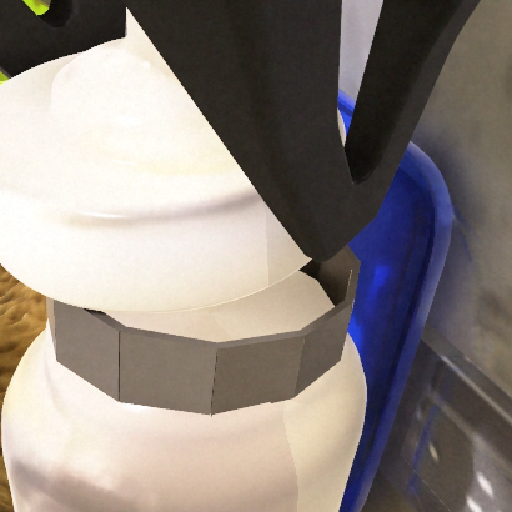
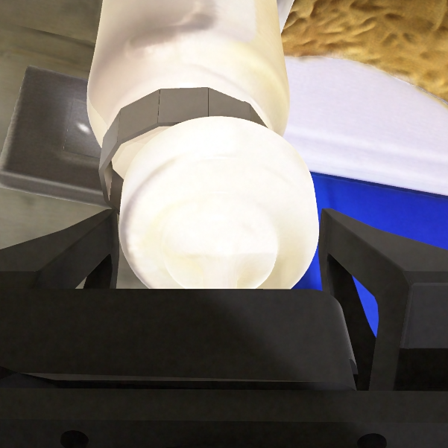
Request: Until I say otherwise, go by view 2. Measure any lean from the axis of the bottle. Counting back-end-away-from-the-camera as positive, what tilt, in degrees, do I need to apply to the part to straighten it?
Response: 11 degrees
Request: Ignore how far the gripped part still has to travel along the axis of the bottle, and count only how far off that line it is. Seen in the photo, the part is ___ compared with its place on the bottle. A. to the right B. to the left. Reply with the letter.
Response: A
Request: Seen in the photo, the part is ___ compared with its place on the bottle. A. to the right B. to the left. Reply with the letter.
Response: A
